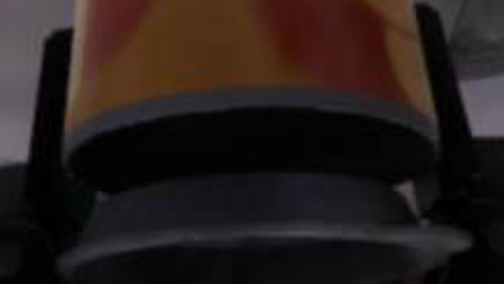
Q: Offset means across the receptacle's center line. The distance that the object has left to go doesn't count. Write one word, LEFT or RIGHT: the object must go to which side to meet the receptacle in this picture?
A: RIGHT
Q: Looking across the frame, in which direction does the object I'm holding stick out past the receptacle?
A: To the left.
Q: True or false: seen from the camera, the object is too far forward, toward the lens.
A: False
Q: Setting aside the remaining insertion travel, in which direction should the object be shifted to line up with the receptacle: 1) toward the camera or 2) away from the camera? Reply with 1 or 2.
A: 1
